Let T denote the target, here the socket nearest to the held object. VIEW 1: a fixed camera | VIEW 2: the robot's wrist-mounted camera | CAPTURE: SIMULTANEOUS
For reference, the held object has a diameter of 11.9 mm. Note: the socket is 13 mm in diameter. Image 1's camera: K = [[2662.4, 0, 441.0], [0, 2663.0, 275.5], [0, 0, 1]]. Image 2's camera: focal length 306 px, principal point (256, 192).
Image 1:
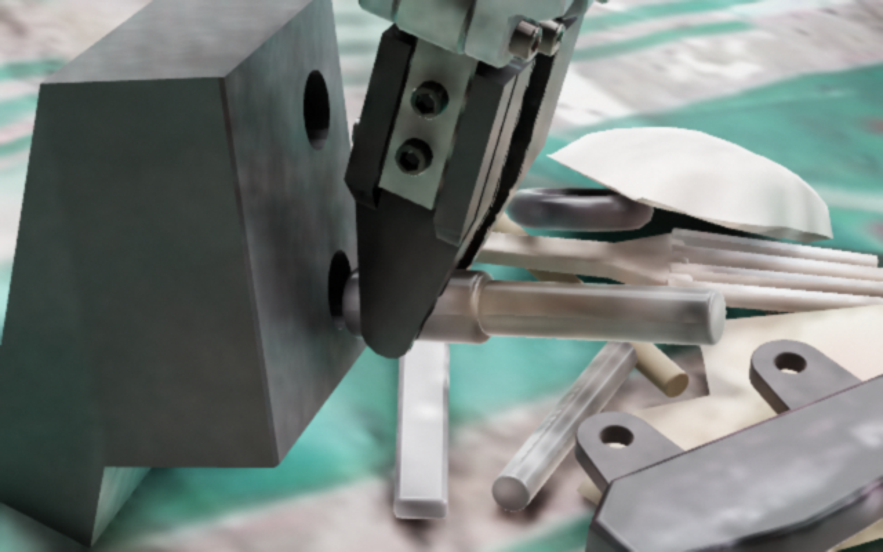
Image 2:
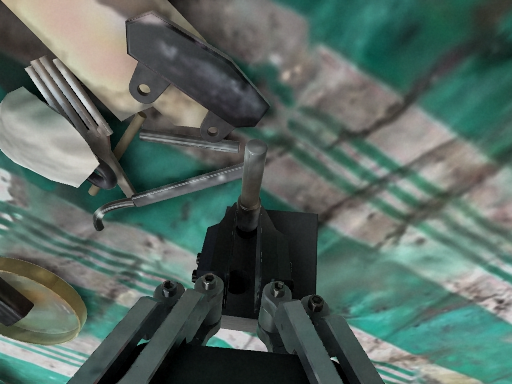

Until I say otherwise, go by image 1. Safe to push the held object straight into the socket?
No. Swing the held object's tail end 2.9° up in the image and 7.1° away from the camera, pivoting on its leading end. Shift the held object 2 mm up in the image and 1 mm toward the camera. Then slide it straight in.
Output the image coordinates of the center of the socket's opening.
(340, 289)
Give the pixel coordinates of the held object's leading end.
(355, 301)
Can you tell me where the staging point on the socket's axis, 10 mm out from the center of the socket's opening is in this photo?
(399, 288)
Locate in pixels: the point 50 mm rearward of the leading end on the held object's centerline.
(646, 314)
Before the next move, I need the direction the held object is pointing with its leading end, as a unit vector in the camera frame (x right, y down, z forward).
[-0.92, -0.04, 0.39]
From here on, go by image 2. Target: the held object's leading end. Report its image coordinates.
(247, 223)
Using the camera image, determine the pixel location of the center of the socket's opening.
(247, 228)
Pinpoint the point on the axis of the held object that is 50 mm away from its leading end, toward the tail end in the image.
(252, 164)
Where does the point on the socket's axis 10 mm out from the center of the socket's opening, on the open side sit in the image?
(245, 219)
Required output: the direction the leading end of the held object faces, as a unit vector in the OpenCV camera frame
[-0.07, 0.58, 0.81]
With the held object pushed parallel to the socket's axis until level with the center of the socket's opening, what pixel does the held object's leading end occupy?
(247, 225)
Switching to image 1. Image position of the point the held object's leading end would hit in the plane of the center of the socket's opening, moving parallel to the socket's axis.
(342, 302)
